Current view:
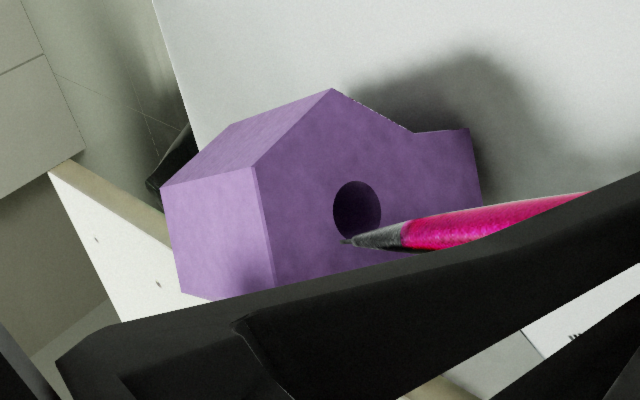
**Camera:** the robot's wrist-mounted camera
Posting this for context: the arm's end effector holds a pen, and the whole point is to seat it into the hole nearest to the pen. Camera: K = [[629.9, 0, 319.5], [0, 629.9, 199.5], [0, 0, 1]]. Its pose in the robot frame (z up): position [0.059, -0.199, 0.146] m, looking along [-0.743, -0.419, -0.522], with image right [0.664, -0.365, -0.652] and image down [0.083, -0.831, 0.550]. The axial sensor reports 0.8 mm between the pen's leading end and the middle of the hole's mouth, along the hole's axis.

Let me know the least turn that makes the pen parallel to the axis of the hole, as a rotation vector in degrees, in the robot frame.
[0, -2, 0]
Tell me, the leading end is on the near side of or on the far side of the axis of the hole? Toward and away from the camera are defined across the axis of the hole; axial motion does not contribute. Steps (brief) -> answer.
Leading end at (341, 242), hole at (357, 211)
Gap along the axis ≈ 0.8 mm
Pushed straight in, it lands at (338, 242)
Its miss has a component of 20.7 px to the near side
Scale that way ≈ 3.64 px/mm
Offset = 20.7 / 3.64 = 5.7 mm
Answer: near side
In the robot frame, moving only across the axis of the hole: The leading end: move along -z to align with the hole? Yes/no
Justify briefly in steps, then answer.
Move toward the bottom of the picture ≈ -6.3 mm, along [0.16, -0.83, 0.53]
Move to the far side ≈ 5.7 mm, along [0.10, -0.52, -0.85]
z: -6.3 × 0.53 + 5.7 × -0.85 = -8.2 mm
Answer: yes
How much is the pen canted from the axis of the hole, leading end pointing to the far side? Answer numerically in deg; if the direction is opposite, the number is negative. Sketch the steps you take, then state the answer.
If it were straight, the pen would be seen about 38° from end-on
It's seen about 39° from end-on
Its back end leans 39 - 38 = 1° to the far side, so its leading end points to the near side
Answer: -1
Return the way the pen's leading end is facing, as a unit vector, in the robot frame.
[-0.98, -0.19, 0.04]
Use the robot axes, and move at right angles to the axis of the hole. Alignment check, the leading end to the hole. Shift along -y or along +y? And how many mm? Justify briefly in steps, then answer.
Move toward the bottom of the picture ≈ -6.3 mm, along [0.16, -0.83, 0.53]
Move to the far side ≈ 5.7 mm, along [0.10, -0.52, -0.85]
y: -6.3 × -0.83 + 5.7 × -0.52 = 2.3 mm
Answer: +y, 2.3 mm
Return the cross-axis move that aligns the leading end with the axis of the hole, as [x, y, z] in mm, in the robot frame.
[-0.4, 2.2, -8.2]
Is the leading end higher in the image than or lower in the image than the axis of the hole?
lower
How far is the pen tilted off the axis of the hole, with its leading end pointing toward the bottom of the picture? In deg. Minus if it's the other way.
1
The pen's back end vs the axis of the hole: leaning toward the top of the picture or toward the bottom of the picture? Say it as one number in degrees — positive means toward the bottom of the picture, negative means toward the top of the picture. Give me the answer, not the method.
-1
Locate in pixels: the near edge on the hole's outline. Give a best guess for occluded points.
(332, 212)
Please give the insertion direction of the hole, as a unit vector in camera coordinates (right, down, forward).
[-0.59, 0.07, 0.81]
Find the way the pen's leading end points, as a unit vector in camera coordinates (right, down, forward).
[-0.60, 0.10, 0.79]
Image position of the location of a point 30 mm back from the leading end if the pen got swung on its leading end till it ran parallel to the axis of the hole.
(447, 238)
